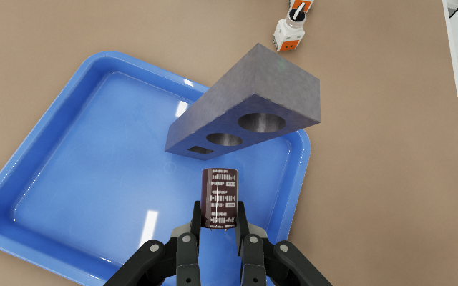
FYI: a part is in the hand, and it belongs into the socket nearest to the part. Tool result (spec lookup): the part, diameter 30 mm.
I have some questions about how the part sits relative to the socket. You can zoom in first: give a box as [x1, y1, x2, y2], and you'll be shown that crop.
[110, 80, 300, 270]
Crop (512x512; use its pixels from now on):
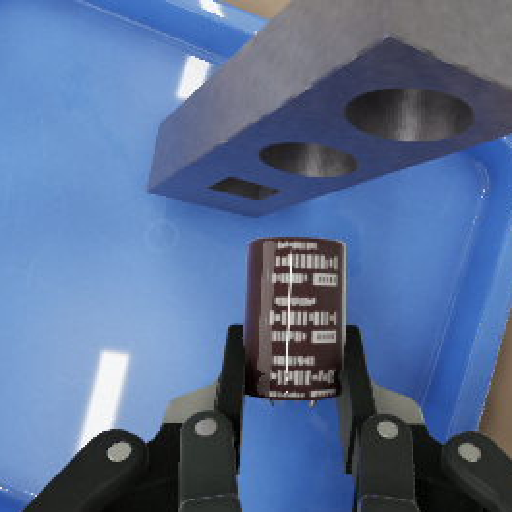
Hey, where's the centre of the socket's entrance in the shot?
(308, 161)
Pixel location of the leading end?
(297, 241)
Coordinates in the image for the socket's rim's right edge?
(358, 167)
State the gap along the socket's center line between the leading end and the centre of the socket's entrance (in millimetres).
30.7
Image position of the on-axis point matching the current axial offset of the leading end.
(298, 249)
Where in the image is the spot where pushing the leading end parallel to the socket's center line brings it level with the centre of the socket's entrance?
(308, 148)
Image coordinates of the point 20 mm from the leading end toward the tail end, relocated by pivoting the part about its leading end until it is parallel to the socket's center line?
(289, 307)
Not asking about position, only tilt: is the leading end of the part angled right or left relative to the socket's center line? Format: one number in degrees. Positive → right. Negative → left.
-5
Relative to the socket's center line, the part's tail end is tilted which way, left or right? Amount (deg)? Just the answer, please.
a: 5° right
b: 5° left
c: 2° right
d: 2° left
a
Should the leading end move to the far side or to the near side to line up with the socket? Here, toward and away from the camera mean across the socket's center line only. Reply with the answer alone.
far side
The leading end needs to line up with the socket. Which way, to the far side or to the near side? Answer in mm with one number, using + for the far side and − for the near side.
13.1
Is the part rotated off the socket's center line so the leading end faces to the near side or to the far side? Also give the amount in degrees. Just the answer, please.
5° to the near side
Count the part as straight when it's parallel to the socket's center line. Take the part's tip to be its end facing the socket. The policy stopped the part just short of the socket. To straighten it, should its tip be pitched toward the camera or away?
Its tip should be pitched away from the camera.
